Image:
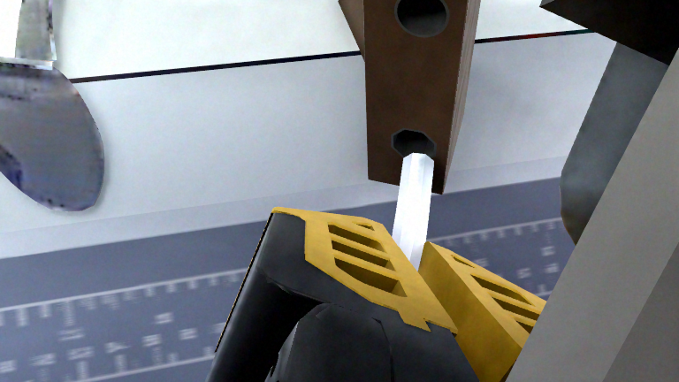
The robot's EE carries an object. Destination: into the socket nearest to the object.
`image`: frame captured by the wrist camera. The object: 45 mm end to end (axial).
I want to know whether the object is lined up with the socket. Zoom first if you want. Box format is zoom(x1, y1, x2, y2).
zoom(320, 100, 490, 270)
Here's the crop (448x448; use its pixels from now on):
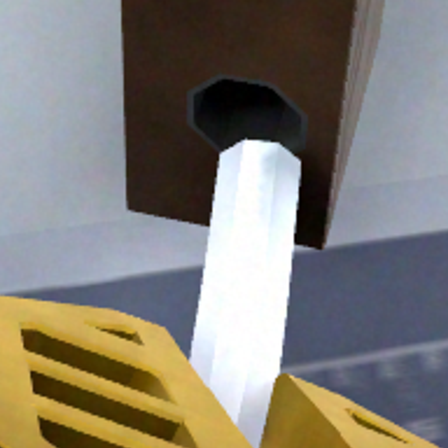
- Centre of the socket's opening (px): (246, 120)
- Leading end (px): (260, 167)
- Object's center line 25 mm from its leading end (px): (224, 381)
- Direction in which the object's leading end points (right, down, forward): [0.21, -0.78, 0.59]
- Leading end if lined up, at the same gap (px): (236, 150)
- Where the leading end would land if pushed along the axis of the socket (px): (269, 137)
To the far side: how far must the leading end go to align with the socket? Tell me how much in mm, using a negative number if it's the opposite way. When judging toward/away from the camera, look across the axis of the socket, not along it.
-1
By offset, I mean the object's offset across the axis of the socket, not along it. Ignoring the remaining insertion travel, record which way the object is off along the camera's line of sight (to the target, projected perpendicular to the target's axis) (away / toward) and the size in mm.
Away, 1 mm
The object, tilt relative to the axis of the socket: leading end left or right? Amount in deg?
Left, 6°
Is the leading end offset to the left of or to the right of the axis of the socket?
Right
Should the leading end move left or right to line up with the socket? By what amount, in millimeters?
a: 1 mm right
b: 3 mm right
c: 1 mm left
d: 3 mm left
d
